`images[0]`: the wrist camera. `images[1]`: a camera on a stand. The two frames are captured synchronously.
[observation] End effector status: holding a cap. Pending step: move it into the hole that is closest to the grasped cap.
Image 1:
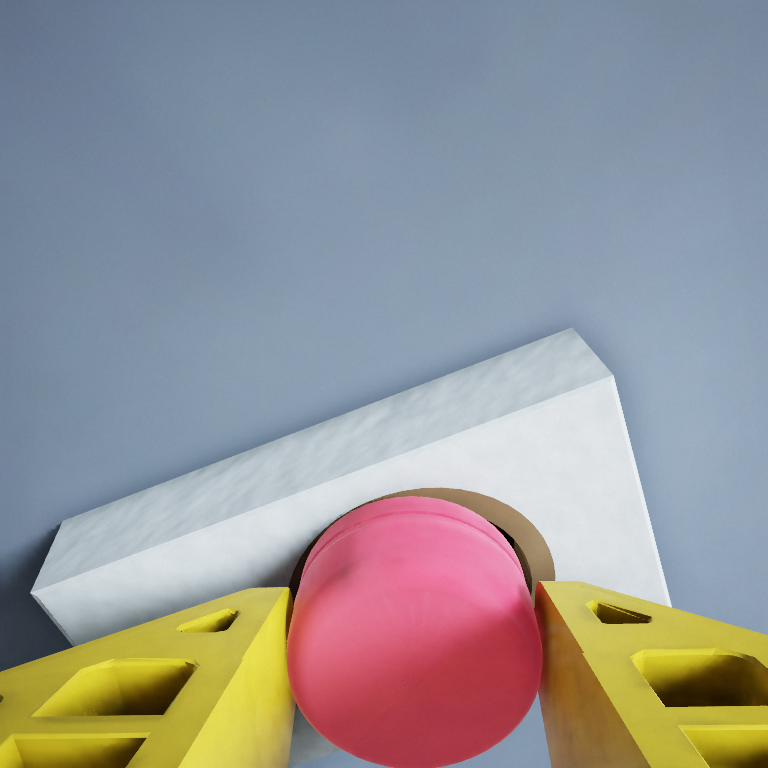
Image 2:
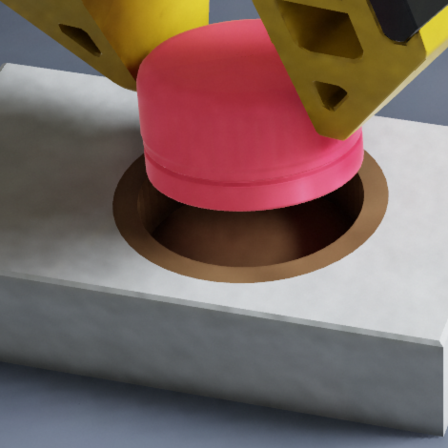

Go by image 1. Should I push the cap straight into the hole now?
No. Tilt the cap's tail end 6 degrees right and 8 degrees away from the camera, pivoting on its leading end. Move the cap 1.3 mm right and 4.1 mm away from the camera. Then guide it straight in.
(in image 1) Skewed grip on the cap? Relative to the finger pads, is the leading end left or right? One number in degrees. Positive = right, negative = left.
0
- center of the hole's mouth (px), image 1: (423, 600)
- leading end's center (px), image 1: (412, 594)
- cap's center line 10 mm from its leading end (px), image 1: (413, 641)
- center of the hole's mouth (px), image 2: (251, 196)
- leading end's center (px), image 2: (255, 163)
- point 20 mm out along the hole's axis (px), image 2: (243, 80)
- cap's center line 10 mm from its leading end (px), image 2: (250, 99)
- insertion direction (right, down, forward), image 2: [-0.01, 0.78, 0.62]
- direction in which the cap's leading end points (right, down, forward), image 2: [0.03, 0.88, 0.48]
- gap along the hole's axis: 2.8 mm
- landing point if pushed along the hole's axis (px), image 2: (256, 178)
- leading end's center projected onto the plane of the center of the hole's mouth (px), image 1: (409, 580)
